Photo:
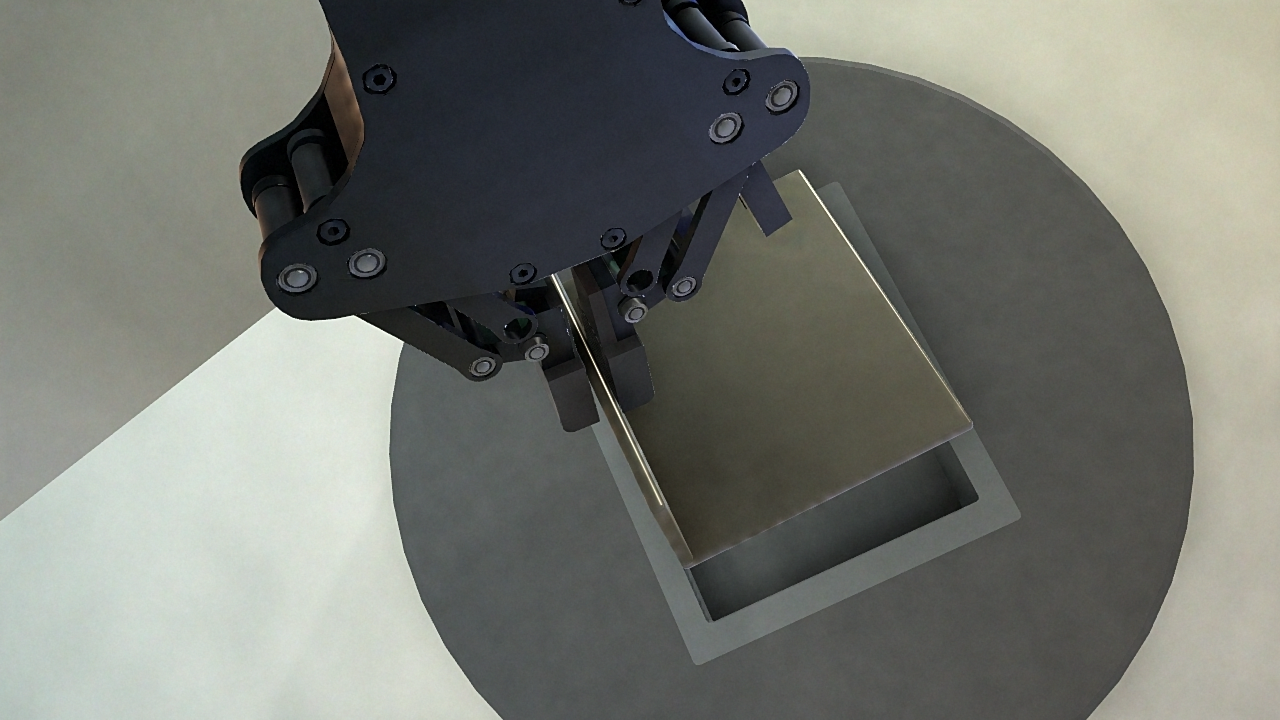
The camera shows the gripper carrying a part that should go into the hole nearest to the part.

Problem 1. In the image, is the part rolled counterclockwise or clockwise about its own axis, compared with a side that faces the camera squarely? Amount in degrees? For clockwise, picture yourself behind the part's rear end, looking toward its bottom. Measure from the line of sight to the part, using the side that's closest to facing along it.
counterclockwise, 15.7°

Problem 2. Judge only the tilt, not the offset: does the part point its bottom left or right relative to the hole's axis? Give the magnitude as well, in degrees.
right, 3.4°

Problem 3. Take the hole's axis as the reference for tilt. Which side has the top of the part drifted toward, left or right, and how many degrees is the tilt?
Left, 3.4°

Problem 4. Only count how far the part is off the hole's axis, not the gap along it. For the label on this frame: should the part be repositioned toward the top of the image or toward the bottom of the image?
Bottom

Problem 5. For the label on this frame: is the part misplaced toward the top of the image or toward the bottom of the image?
Top

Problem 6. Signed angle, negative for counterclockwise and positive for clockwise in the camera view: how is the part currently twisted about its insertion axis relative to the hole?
-2.1°

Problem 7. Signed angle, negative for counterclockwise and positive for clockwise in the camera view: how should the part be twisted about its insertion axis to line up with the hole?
2.1°

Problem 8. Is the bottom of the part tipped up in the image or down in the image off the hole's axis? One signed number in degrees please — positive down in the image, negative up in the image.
12.3

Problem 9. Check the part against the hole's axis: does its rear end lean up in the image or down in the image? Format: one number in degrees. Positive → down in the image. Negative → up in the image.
-12.3

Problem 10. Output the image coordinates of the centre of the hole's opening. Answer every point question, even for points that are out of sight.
x=770, y=411

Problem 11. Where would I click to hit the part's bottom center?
x=747, y=356

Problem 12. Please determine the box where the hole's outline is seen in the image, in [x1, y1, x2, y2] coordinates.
[578, 215, 980, 624]

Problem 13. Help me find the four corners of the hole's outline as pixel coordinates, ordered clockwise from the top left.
x=578, y=330, x=827, y=215, x=980, y=499, x=707, y=624

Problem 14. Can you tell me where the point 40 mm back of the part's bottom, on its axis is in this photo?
x=728, y=267

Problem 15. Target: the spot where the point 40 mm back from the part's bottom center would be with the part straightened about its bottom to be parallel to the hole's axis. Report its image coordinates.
x=741, y=305

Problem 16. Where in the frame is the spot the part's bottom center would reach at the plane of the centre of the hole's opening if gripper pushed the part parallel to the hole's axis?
x=750, y=382
